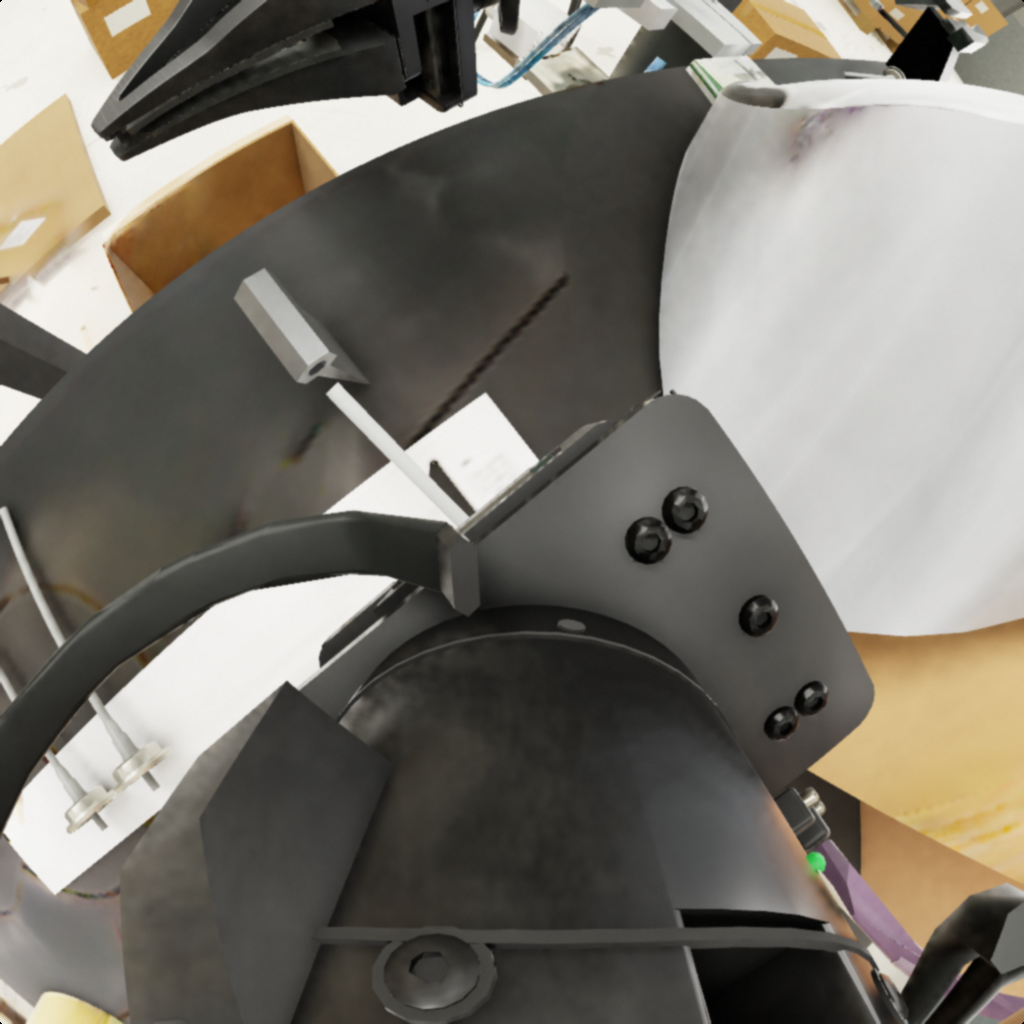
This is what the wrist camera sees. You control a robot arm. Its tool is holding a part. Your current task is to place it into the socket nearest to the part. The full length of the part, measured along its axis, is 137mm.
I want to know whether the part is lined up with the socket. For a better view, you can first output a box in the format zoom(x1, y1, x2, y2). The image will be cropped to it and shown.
zoom(270, 330, 440, 500)
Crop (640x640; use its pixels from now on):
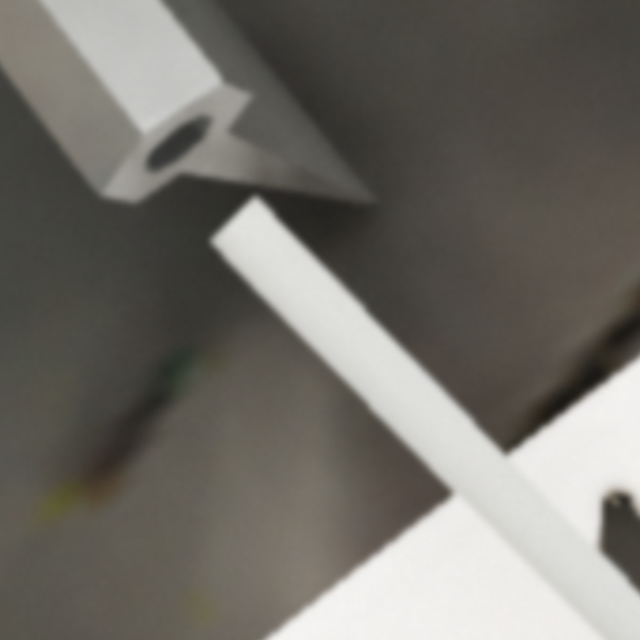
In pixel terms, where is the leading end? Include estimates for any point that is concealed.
[232, 218]
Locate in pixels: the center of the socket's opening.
[177, 144]
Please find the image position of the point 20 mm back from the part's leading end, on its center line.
[423, 415]
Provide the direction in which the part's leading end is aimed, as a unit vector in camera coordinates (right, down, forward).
[-0.62, -0.66, -0.43]
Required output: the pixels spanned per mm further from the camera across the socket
4.3
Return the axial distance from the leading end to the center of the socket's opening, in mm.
7.1 mm
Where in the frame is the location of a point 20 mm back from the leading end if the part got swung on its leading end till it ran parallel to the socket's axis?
[404, 434]
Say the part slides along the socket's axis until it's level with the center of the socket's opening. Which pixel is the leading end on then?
[174, 145]
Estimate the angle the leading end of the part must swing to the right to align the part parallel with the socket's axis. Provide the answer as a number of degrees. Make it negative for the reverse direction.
5
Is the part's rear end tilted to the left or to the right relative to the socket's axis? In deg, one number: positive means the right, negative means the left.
5
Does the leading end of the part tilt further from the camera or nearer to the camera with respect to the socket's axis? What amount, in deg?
nearer, 16°
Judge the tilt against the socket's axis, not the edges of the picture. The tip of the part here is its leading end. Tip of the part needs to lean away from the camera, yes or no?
Yes
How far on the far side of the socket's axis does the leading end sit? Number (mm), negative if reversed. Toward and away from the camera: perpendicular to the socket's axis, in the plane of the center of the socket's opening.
-0.3
